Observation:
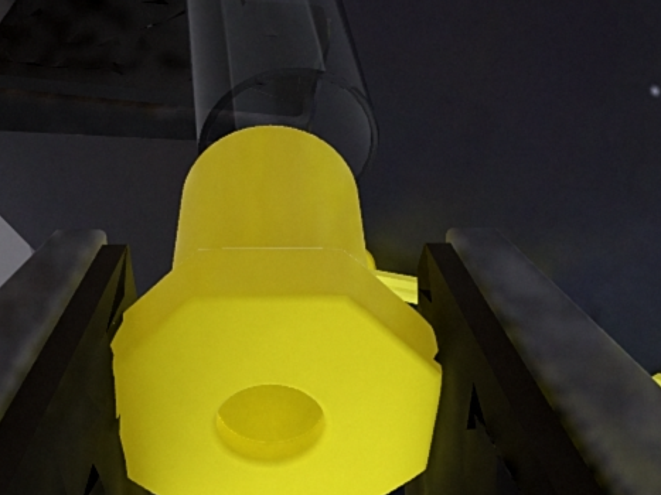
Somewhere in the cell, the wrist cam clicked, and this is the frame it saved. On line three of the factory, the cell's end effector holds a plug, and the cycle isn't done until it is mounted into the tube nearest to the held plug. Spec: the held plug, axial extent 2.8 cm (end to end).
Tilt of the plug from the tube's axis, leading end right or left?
Right
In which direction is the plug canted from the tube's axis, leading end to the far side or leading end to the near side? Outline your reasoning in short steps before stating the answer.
If it were straight, the plug would be seen about 40° from end-on
It's seen about 33° from end-on
Its back end leans 40 - 33 = 7° to the near side, so its leading end points to the far side
Answer: Far side
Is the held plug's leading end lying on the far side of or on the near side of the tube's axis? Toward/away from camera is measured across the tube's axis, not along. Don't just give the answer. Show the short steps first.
Leading end at (270, 203), tube at (289, 151)
Gap along the axis ≈ 12.9 mm
Pushed straight in, it lands at (256, 119)
Its miss has a component of 37.8 px to the near side
Scale that way ≈ 8.22 px/mm
Offset = 37.8 / 8.22 = 4.6 mm
Answer: Near side
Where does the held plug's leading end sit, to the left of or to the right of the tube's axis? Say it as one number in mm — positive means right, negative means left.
-2.7
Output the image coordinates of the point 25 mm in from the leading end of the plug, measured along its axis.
(270, 393)
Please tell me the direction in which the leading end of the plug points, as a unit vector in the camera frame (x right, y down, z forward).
[0.01, -0.70, 0.71]
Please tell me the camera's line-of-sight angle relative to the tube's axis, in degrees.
38°
